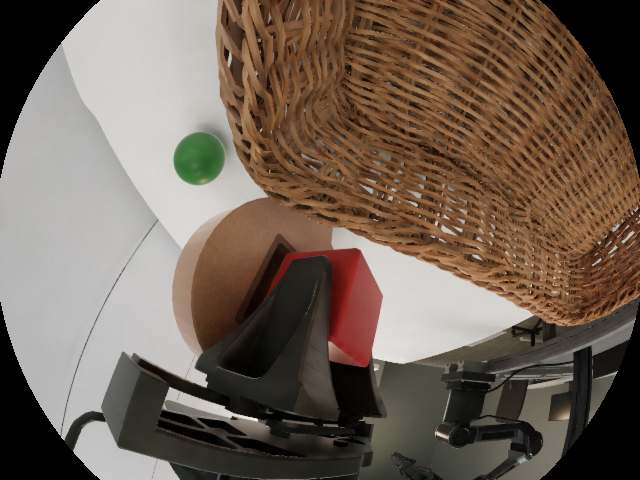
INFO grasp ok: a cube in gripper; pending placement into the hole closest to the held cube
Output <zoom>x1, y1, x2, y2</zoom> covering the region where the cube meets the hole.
<zoom>180, 180, 390, 390</zoom>
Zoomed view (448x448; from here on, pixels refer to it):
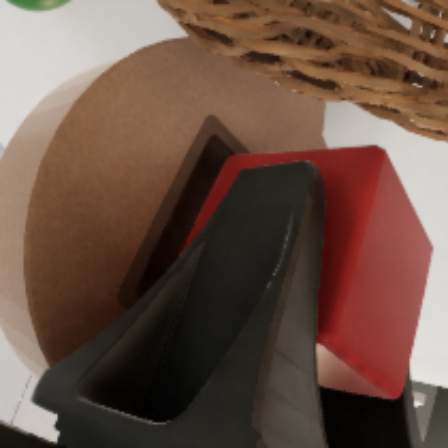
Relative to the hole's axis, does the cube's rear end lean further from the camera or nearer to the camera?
Further
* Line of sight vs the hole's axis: 46 degrees
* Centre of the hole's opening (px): (232, 251)
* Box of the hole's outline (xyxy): [133, 130, 302, 357]
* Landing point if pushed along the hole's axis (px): (230, 267)
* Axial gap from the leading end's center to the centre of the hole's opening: 3.9 mm
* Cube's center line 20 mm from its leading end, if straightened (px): (293, 275)
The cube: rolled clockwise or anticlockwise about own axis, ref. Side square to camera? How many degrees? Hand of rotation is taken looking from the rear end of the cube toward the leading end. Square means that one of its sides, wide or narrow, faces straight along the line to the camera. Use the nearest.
25 degrees clockwise
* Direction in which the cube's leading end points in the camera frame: [-0.84, 0.09, 0.53]
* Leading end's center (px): (239, 268)
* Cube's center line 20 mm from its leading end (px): (296, 274)
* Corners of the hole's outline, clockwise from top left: (212, 130), (302, 220), (252, 357), (133, 293)
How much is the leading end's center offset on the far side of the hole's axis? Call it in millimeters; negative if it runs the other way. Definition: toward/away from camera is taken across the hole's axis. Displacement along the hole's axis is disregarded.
0.0
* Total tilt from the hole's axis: 4 degrees
